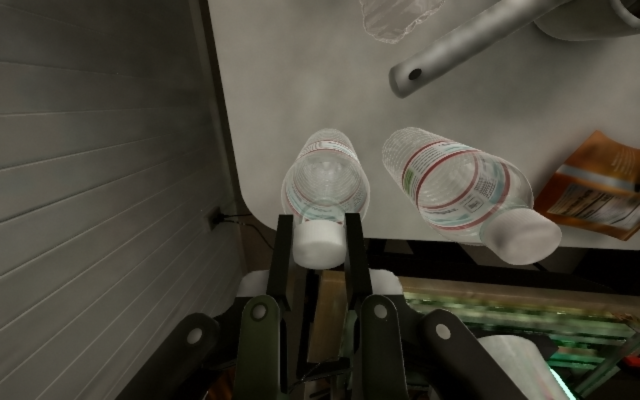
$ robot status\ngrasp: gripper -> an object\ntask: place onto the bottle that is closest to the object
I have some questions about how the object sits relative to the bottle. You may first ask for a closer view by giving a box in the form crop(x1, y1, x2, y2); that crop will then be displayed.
crop(260, 170, 370, 280)
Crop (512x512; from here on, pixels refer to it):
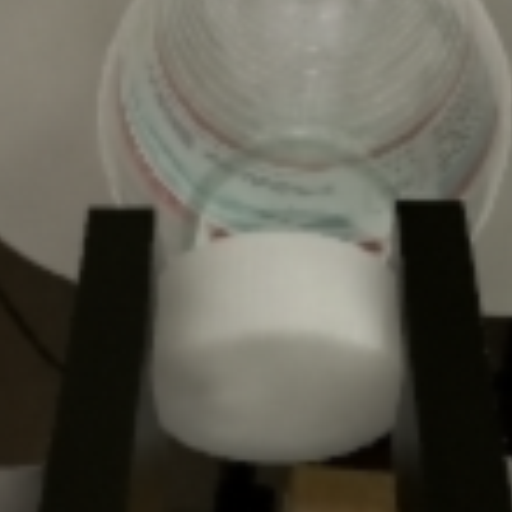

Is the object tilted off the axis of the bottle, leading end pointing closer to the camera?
yes

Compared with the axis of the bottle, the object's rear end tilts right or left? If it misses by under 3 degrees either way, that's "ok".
right

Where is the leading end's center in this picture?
[277, 311]

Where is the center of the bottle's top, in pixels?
[296, 247]

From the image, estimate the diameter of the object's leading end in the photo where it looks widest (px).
258 px

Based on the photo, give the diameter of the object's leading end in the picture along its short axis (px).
146 px

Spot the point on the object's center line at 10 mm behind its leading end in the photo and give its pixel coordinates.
[277, 395]

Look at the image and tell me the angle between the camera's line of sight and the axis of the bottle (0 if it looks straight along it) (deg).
32 degrees

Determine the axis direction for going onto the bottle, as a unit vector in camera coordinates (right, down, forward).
[0.06, -0.44, 0.90]

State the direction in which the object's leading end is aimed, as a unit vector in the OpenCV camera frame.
[0.00, -0.72, 0.70]

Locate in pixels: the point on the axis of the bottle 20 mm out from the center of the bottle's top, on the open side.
[288, 354]

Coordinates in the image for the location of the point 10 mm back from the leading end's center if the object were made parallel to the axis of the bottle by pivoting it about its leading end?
[271, 371]

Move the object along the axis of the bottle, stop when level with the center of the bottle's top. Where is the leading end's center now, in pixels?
[283, 246]
